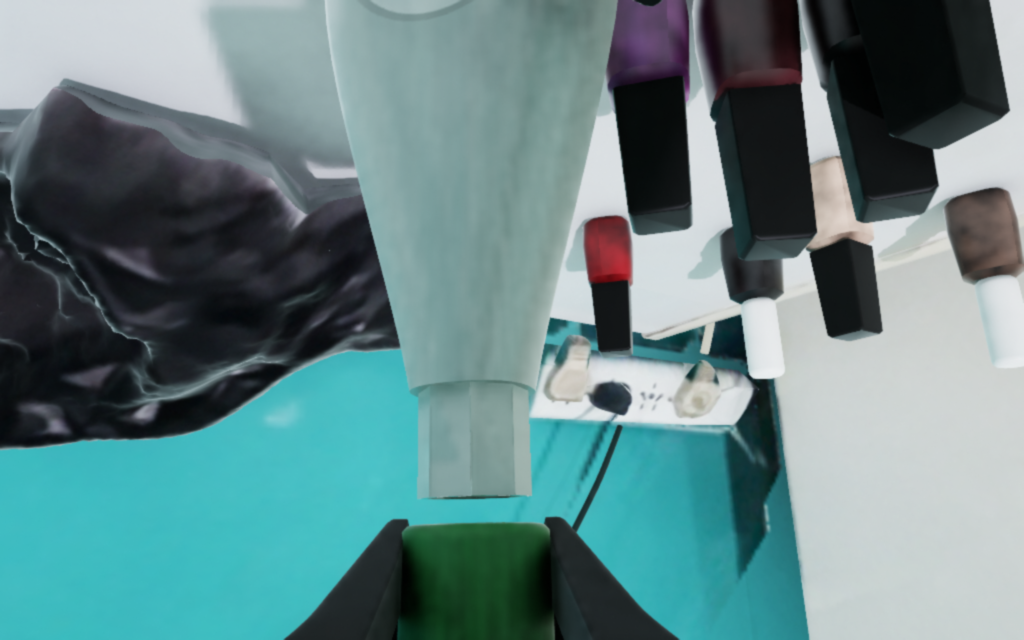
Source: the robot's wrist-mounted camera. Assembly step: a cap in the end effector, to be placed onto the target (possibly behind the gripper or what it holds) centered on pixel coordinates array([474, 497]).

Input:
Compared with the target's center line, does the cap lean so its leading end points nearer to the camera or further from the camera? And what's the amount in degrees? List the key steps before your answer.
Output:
If it were straight, the cap would be seen about 90° from end-on
It's seen about 89° from end-on
Its rear end leans 90 - 89 = 1° nearer to the camera, so its leading end points further from the camera
Answer: 1° further
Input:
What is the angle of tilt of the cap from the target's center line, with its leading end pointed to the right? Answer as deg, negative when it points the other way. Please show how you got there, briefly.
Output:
Leading end at [476, 524]
10 mm back along its center line: [476, 594]
If it were straight, that would be at [476, 593]
The difference has a component of 0.6 px to the left
At about 6.7 px/mm, that's 0.6 / 6.7 = 0.1 mm
Its rear end leans asin(0.1 / 10) = 1° that way, so its leading end points to the right
Answer: 1
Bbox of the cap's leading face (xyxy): [401, 521, 549, 526]
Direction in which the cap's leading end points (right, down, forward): [-0.02, -0.95, 0.31]
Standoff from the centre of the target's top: 4.0 mm
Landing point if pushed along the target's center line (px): [475, 497]
